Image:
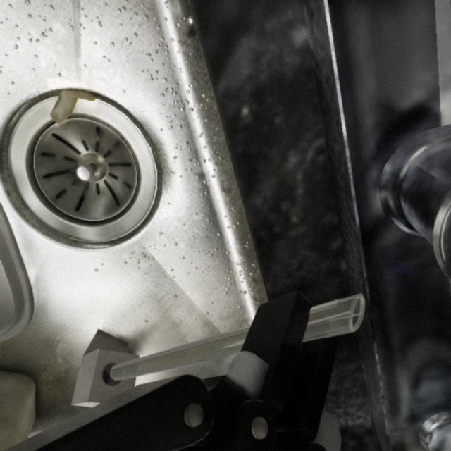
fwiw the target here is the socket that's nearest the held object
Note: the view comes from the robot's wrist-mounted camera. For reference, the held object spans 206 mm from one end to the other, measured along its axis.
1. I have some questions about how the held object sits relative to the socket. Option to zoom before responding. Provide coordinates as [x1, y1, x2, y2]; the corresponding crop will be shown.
[80, 330, 180, 430]
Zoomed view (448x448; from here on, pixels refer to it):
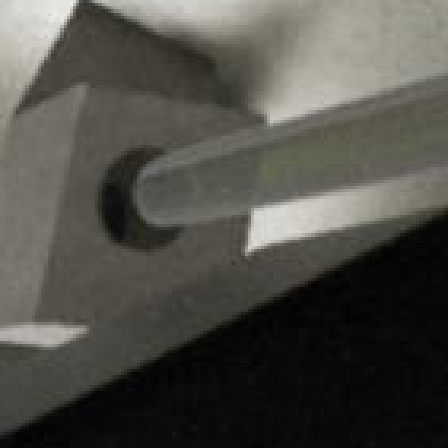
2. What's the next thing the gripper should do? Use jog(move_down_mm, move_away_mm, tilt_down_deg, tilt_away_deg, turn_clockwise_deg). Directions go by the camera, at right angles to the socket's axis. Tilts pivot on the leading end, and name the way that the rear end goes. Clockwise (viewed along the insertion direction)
jog(0.2, 1.7, -1, 0, 0)
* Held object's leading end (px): (166, 191)
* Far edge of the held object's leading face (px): (198, 181)
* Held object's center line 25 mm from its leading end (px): (228, 176)
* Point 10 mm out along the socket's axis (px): (168, 192)
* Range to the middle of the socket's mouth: 30.5 cm
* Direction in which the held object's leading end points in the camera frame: [-0.56, 0.37, 0.74]
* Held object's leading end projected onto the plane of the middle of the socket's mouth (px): (135, 201)
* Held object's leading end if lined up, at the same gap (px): (177, 189)
